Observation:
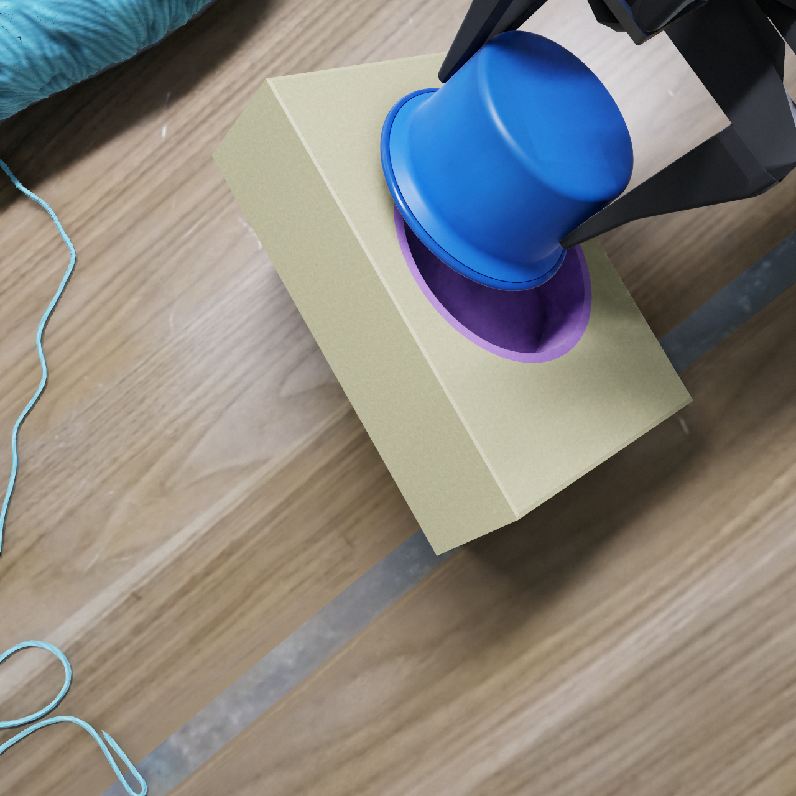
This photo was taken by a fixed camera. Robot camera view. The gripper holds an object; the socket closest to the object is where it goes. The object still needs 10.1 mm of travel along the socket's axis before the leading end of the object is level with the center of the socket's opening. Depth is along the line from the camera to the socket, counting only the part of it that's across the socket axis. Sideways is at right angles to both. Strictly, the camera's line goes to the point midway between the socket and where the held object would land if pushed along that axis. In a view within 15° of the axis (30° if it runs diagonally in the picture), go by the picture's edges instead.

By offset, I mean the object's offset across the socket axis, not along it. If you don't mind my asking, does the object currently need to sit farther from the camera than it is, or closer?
farther
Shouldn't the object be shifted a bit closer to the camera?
No
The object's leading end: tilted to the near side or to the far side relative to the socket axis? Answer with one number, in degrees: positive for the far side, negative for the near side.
0
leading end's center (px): (476, 189)
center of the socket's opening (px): (498, 249)
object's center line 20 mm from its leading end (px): (511, 157)
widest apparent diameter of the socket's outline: 228 px
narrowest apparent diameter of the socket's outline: 146 px
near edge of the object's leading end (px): (415, 237)
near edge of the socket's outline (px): (439, 301)
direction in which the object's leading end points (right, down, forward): [-0.54, 0.38, 0.75]
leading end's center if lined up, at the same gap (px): (515, 235)
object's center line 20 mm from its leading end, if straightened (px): (511, 158)
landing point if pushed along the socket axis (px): (459, 204)
